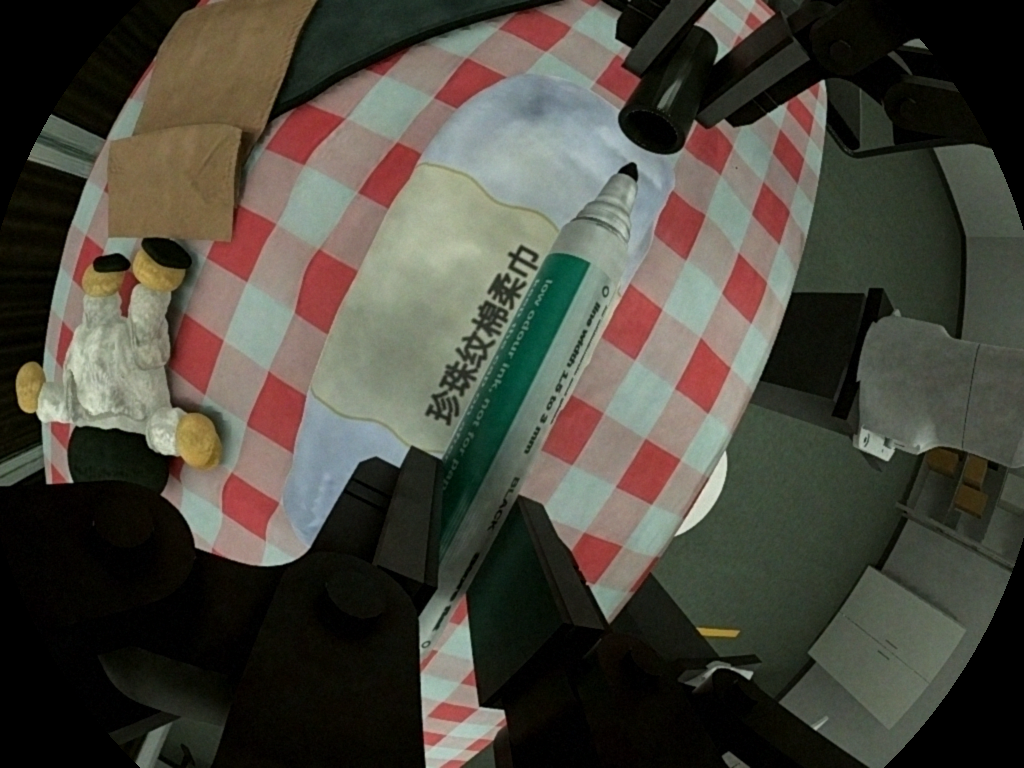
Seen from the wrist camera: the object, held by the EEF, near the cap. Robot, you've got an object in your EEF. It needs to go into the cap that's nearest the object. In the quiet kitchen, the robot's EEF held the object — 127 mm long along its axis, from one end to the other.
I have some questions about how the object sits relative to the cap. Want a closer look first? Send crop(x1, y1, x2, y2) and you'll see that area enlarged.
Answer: crop(550, 100, 740, 290)
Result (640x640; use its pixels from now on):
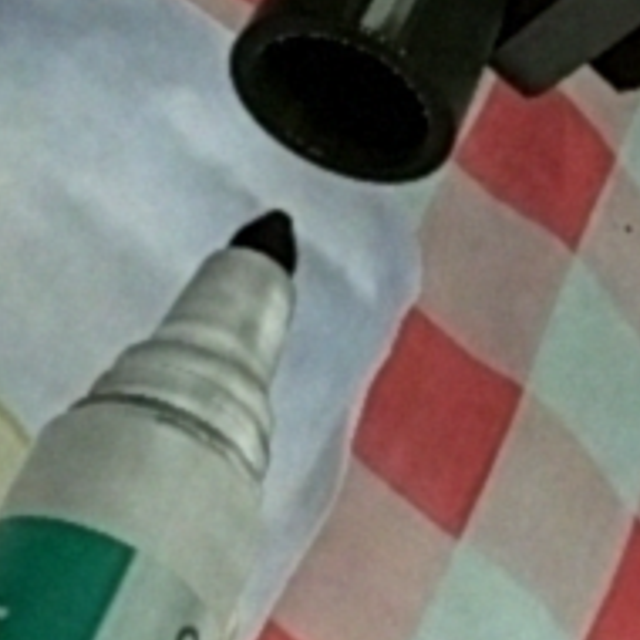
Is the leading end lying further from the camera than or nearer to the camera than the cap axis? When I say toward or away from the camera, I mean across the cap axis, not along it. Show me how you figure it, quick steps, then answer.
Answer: Leading end at (281, 216), cap at (339, 105)
Gap along the axis ≈ 4.4 mm
Pushed straight in, it lands at (301, 176)
Its miss has a component of 79.9 px further from the camera
Scale that way ≈ 8.07 px/mm
Offset = 79.9 / 8.07 = 9.9 mm
Answer: further
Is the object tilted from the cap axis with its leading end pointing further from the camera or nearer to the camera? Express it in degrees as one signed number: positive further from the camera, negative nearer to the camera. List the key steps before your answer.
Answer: If it were straight, the object would be seen about 56° from end-on
It's seen about 46° from end-on
Its tail end leans 56 - 46 = 10° nearer to the camera, so its leading end points further from the camera
Answer: 10
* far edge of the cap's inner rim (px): (314, 152)
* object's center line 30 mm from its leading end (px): (132, 525)
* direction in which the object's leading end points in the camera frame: [0.45, -0.89, 0.09]
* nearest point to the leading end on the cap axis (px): (317, 147)
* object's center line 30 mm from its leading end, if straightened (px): (109, 548)
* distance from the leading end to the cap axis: 9.9 mm
